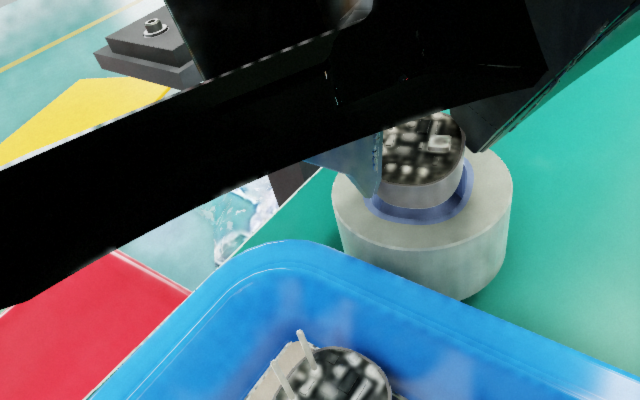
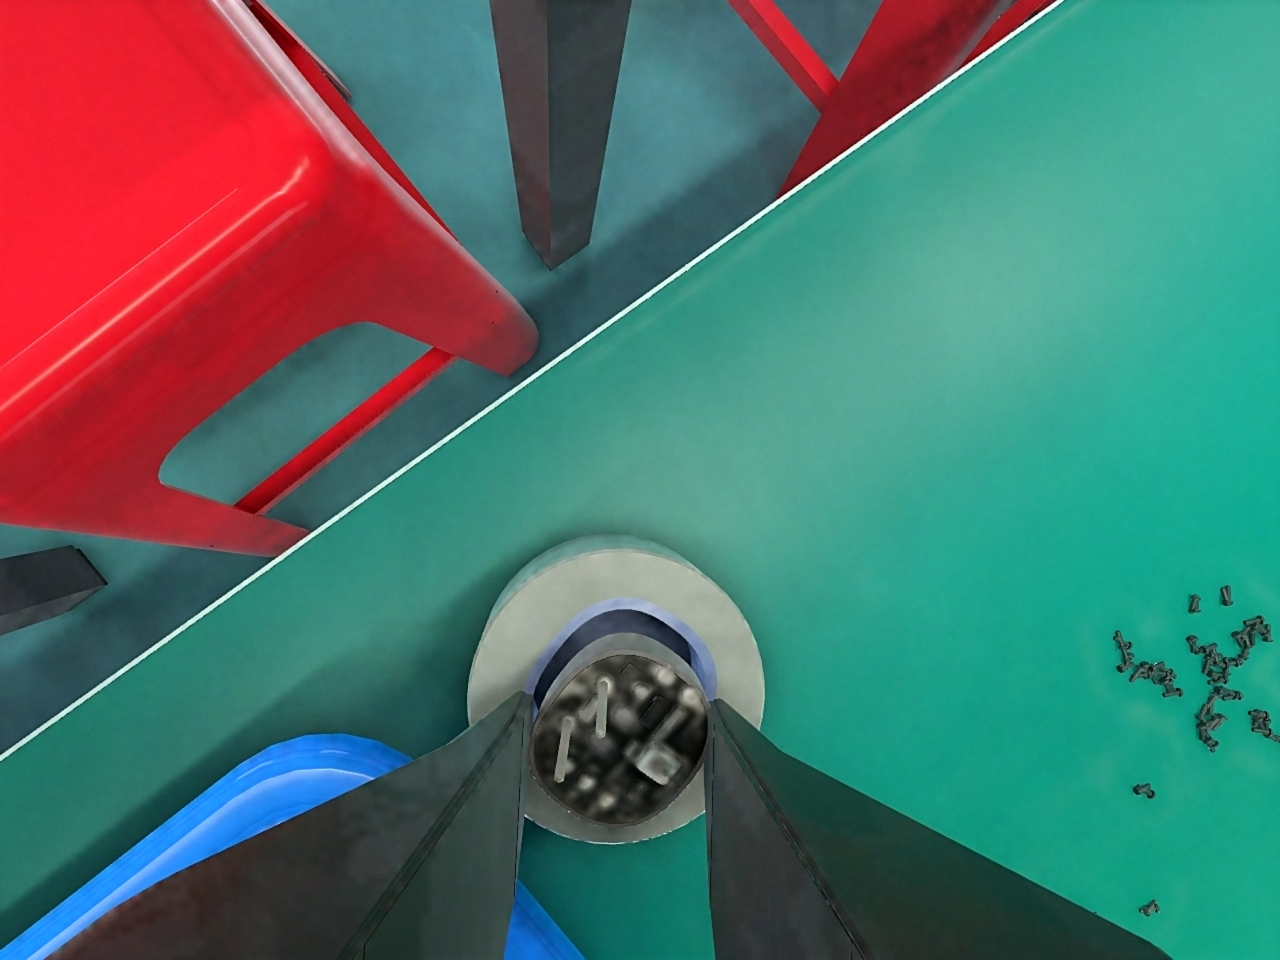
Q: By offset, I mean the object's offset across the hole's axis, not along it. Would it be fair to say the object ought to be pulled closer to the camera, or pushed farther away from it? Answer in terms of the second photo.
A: pulled

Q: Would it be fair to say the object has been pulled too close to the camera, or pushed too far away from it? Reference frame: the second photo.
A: pushed

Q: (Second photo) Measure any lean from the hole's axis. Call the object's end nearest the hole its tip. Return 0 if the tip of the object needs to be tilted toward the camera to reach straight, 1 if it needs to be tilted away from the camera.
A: 1

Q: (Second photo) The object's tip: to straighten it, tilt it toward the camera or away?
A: Away, by 5°.

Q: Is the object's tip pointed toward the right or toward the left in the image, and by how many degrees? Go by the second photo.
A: Toward the right, 6°
